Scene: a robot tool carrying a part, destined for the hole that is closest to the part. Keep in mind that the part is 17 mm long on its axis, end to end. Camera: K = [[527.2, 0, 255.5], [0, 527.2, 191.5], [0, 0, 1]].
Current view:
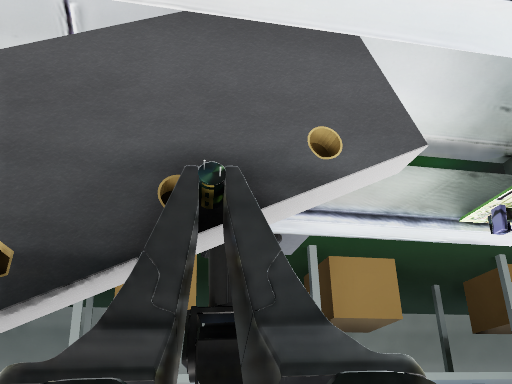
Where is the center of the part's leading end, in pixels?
[210, 198]

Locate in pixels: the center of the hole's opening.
[178, 194]

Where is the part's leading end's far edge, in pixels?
[214, 187]

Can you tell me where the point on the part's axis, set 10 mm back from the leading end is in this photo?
[211, 179]

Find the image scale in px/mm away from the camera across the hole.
3.0

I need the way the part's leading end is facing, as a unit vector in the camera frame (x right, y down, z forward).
[-0.10, 0.57, 0.82]

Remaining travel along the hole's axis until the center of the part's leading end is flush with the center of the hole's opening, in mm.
4.2 mm

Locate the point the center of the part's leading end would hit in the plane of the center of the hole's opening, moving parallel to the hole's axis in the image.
[208, 203]

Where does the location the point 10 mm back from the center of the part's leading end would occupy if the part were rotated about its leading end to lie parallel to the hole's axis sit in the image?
[216, 185]

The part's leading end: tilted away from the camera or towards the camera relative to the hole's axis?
Towards

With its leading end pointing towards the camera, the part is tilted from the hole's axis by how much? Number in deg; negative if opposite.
8.3

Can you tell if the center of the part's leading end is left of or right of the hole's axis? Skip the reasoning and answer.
Right

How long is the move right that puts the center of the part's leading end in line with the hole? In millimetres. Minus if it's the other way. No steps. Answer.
-9.7
